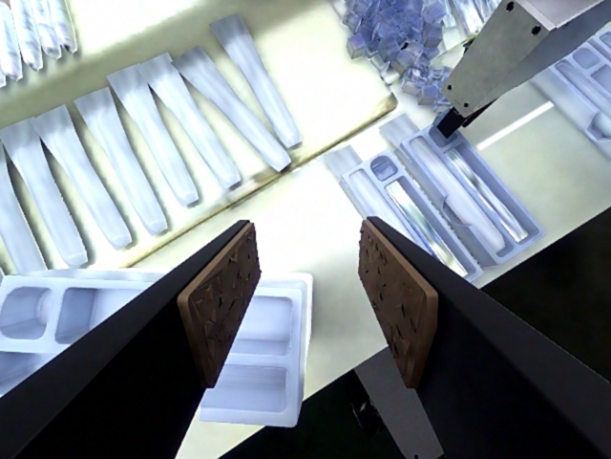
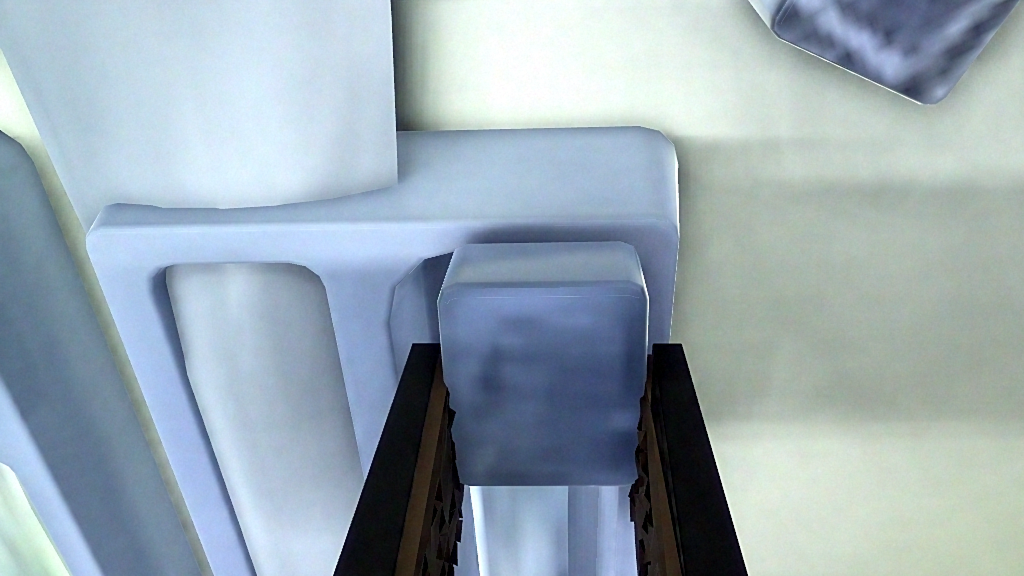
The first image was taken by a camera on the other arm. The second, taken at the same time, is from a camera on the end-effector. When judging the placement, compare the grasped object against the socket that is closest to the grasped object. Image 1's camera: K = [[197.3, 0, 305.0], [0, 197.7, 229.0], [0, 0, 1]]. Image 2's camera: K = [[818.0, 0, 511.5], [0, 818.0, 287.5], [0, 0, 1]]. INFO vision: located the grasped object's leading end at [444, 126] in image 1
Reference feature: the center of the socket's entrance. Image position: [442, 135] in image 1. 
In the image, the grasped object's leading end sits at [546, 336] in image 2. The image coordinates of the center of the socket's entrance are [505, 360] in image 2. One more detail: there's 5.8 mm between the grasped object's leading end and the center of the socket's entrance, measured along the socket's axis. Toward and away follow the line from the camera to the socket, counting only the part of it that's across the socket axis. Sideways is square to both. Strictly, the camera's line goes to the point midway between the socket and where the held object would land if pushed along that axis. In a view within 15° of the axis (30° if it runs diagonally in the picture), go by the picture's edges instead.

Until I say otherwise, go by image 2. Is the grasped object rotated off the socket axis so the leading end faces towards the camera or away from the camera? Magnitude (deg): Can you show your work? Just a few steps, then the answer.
Leading end at [546, 336]
10 mm back along its center line: [545, 367]
If it were straight, that would be at [546, 378]
The difference has a component of 10.4 px towards the camera
At about 5.32 px/mm, that's 10.4 / 5.32 = 2.0 mm
Its tail end leans asin(2.0 / 10) = 12° that way, so its leading end points away from the camera
So: 12° away
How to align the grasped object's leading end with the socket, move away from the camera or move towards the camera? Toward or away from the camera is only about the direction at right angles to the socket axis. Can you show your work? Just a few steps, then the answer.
Image 2: leading end at [546, 336], socket at [505, 360]
Image 1: leading end at [444, 126], socket at [442, 135]
Let g be the gap along the axis, d the offset away from image 2's camera, and s the offset to the right in image 2
s ≈ 6.4 mm
In image 2 it looks -4.0 mm out along the axis: 0.64 g + 0.77 d - 0.03 s = -4.0
In image 1 it looks 10.4 mm out along the axis: 0.71 g - 0.2 d + 0.68 s = 10.4
Solving: g = 5.8 mm, d = -9.7 mm
So: Away
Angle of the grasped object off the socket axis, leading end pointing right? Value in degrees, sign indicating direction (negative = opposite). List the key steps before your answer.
Leading end at [546, 336]
10 mm back along its center line: [545, 367]
If it were straight, that would be at [546, 378]
The difference has a component of 1.9 px left
At about 6.97 px/mm, that's 1.9 / 6.97 = 0.3 mm
Its tail end leans asin(0.3 / 10) = 2° that way, so its leading end points right
So: 2
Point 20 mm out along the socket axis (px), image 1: [451, 126]
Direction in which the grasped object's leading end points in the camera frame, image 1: [0.16, 0.33, 0.93]
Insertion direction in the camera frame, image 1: [0.04, 0.18, 0.98]
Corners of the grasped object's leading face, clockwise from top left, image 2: [451, 241], [637, 237], [633, 423], [464, 424]
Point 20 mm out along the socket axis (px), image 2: [500, 447]
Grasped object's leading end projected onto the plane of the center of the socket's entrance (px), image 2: [546, 313]
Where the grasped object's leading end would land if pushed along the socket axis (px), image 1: [442, 128]
